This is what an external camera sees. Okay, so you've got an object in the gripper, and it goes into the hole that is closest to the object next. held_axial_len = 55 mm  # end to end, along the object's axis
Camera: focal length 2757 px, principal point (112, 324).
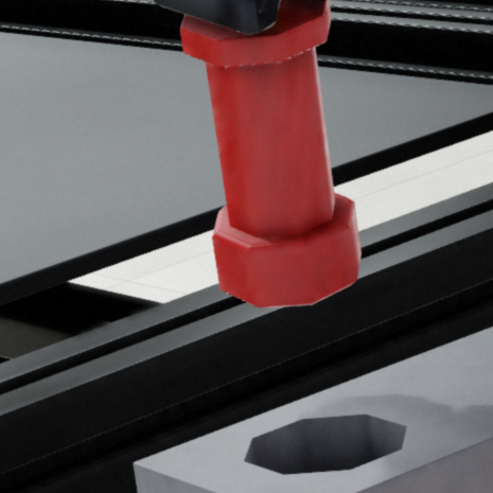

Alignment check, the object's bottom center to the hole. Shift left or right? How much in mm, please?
1.6 mm right
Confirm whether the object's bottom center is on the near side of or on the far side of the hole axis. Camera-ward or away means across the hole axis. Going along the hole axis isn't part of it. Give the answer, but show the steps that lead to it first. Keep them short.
Bottom at (291, 277), hole at (325, 443)
Gap along the axis ≈ 20.4 mm
Pushed straight in, it lands at (310, 415)
Its miss has a component of 29.5 px to the far side
Scale that way ≈ 2.42 px/mm
Offset = 29.5 / 2.42 = 12.2 mm
So: Far side
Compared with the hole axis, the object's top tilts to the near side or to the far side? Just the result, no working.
Near side
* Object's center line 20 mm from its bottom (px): (273, 146)
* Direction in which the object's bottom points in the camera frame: [0.15, 0.88, 0.46]
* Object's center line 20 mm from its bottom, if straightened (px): (273, 138)
